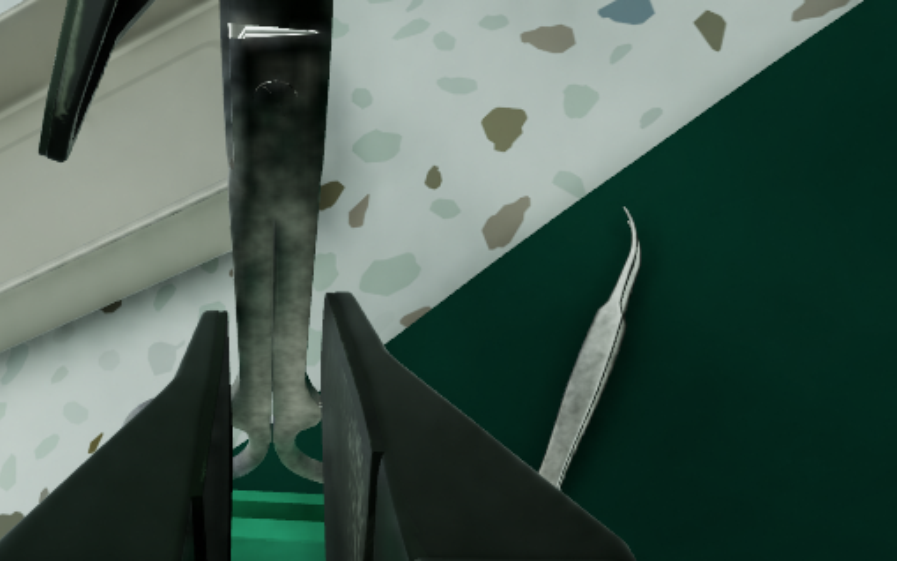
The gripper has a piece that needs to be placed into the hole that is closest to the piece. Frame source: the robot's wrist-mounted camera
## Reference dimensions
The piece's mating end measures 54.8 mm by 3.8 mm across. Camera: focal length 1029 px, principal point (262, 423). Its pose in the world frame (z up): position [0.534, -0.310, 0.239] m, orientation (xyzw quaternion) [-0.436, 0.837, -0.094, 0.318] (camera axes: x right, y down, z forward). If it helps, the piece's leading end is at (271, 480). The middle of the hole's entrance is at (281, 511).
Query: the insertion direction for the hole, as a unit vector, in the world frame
[0.00, 0.55, -0.84]
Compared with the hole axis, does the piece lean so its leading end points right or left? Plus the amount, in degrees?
Right, 2.5 deg
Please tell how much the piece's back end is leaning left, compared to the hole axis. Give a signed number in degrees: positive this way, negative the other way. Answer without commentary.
2.5
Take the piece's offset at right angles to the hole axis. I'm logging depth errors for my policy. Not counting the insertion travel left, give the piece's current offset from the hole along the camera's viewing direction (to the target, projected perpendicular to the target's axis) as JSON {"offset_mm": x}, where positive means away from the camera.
{"offset_mm": -2}
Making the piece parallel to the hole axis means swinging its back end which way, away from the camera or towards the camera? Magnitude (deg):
Away, 11.1 deg
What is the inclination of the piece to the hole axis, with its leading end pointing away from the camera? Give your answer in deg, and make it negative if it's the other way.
11.1
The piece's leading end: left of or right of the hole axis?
Left
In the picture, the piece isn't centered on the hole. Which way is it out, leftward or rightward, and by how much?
Leftward, 2 mm
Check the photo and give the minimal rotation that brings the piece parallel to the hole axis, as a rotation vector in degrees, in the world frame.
[8, 7, 5]
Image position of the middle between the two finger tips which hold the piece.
(275, 363)
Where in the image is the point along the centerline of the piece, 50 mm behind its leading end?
(272, 315)
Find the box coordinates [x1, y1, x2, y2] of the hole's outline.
[142, 495, 419, 526]
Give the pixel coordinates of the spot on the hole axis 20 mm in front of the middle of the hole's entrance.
(288, 443)
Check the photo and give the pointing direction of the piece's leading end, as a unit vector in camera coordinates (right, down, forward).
[0.01, 0.55, 0.84]
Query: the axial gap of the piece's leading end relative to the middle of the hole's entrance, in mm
11 mm
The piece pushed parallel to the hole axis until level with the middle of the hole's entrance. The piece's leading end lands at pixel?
(268, 516)
